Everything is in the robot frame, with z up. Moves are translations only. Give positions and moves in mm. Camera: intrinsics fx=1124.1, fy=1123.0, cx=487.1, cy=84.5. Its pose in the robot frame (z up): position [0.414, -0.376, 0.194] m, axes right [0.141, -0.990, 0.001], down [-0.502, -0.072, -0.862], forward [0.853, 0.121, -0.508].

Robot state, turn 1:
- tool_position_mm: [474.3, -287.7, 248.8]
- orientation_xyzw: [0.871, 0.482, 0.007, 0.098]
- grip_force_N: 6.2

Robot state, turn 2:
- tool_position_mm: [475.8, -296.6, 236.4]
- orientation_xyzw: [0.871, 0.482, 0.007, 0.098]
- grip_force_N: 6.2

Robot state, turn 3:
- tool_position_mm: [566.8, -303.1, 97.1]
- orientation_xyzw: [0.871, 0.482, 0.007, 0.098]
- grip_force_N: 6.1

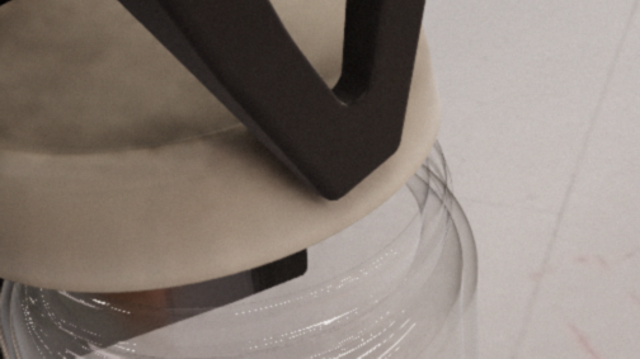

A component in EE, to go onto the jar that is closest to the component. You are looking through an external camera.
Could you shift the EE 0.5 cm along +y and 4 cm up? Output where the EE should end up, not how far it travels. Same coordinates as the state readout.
[566.8, -298.1, 137.1]
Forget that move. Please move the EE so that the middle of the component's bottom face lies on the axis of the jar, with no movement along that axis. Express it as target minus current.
[-2.1, -6.4, 0.0]
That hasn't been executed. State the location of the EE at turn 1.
[474.3, -287.7, 248.8]
